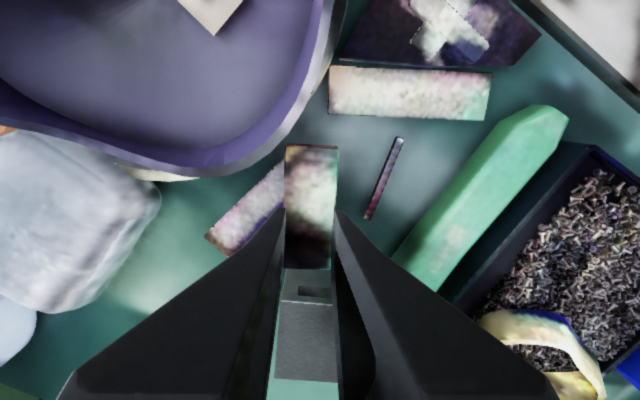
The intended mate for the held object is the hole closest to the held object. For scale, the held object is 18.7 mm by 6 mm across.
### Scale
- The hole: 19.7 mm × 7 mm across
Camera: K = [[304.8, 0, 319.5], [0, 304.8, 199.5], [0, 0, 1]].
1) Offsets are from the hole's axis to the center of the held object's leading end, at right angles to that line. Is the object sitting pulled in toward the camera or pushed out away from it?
Pulled in toward the camera, 5 mm.
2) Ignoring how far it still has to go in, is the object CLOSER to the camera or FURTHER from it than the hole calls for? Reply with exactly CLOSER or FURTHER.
CLOSER
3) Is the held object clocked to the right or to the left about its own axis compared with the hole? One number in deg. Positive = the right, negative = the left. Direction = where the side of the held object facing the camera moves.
1
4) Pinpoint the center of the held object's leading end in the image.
[306, 266]
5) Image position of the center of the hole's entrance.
[321, 292]
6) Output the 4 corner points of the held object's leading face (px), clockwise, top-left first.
[283, 261], [329, 263], [330, 270], [282, 269]
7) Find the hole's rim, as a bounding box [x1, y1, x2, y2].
[297, 285, 345, 299]
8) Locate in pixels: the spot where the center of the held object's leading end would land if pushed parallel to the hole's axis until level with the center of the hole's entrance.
[303, 297]
